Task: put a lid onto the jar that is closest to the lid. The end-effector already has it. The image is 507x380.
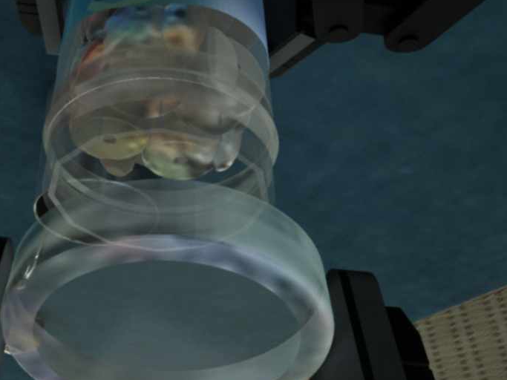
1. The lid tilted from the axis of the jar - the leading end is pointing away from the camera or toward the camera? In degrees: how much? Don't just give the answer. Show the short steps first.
If it were straight, the lid would be seen about 65° from end-on
It's seen about 54° from end-on
Its tail end leans 65 - 54 = 11° toward the camera, so its leading end points away from the camera
Final answer: Away, 11°

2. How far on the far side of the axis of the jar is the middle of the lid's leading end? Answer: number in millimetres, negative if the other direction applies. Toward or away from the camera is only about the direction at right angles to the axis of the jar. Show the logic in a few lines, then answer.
Leading end at (168, 291), jar at (155, 200)
Gap along the axis ≈ 27.2 mm
Pushed straight on, it lands at (170, 169)
Its miss has a component of 30.9 px toward the camera
Scale that way ≈ 2.63 px/mm
Offset = 30.9 / 2.63 = 11.7 mm
Final answer: -11.7

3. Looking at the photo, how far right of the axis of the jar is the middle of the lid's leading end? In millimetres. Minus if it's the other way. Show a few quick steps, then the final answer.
Leading end at (168, 291), jar at (155, 200)
Gap along the axis ≈ 27.2 mm
Pushed straight on, it lands at (170, 169)
Its miss has a component of 14.1 px right
Scale that way ≈ 4.64 px/mm
Offset = 14.1 / 4.64 = 3.0 mm
Final answer: 3.0

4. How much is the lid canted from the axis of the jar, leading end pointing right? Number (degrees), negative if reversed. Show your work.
Leading end at (168, 291)
10 mm back along its center line: (166, 340)
If it were straight, that would be at (167, 345)
The difference has a component of 1.2 px left
At about 5.9 px/mm, that's 1.2 / 5.9 = 0.2 mm
Its tail end leans asin(0.2 / 10) = 1° that way, so its leading end points right
Final answer: 1

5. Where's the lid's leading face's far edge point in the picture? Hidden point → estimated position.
(164, 371)

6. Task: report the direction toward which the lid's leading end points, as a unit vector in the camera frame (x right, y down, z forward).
[0.02, -0.66, 0.75]

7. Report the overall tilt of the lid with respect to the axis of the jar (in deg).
12°
